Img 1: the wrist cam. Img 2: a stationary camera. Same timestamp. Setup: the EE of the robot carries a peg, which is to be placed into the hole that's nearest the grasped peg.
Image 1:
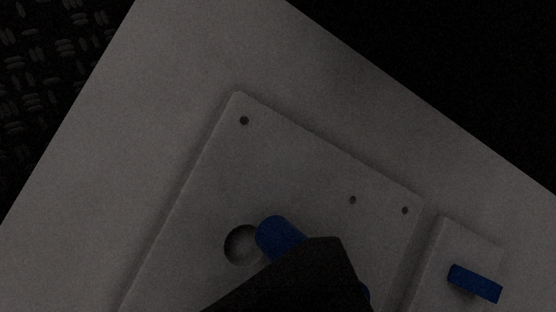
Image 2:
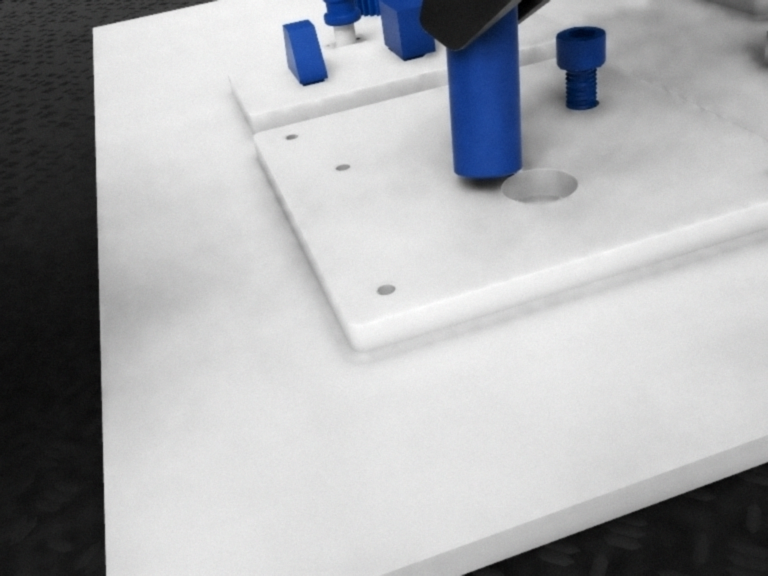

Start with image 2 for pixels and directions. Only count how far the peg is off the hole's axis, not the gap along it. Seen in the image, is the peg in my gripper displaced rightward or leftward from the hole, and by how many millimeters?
Leftward, 11.5 mm
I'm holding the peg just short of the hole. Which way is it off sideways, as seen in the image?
Left.
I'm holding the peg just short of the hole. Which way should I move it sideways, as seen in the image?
Right.
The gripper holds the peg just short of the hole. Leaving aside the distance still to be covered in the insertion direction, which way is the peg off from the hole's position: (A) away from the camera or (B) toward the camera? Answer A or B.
A
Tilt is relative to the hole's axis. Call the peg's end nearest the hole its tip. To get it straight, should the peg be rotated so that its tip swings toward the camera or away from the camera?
Away from the camera
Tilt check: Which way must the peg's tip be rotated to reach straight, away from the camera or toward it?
The tip must be rotated 12.5° away from the camera.
